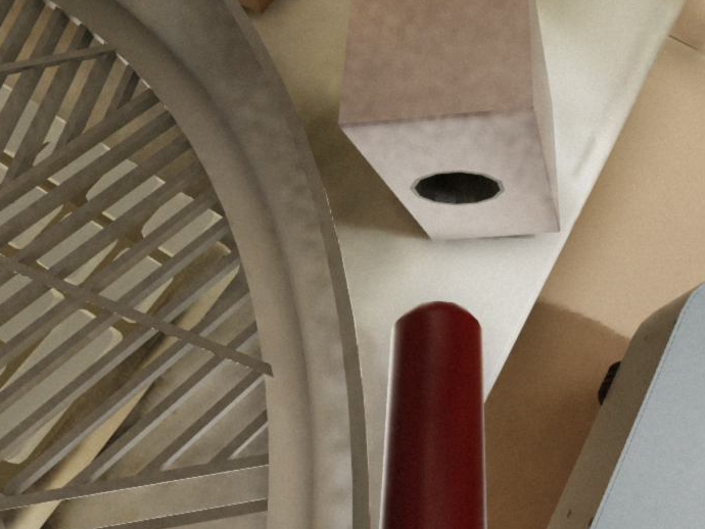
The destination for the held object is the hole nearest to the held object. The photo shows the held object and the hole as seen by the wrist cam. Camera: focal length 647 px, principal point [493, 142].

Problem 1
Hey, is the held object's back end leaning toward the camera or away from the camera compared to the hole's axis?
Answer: toward
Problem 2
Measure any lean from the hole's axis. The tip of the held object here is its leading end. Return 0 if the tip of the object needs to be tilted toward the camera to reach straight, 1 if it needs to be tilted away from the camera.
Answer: 0
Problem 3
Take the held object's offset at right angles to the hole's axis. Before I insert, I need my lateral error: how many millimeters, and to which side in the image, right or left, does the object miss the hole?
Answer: 4.5 mm, left
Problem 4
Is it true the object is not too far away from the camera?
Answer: No
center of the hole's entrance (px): [457, 189]
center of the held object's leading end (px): [437, 312]
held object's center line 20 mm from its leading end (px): [435, 401]
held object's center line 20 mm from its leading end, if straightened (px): [435, 403]
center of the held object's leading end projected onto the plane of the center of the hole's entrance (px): [439, 191]
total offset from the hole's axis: 4.7 mm
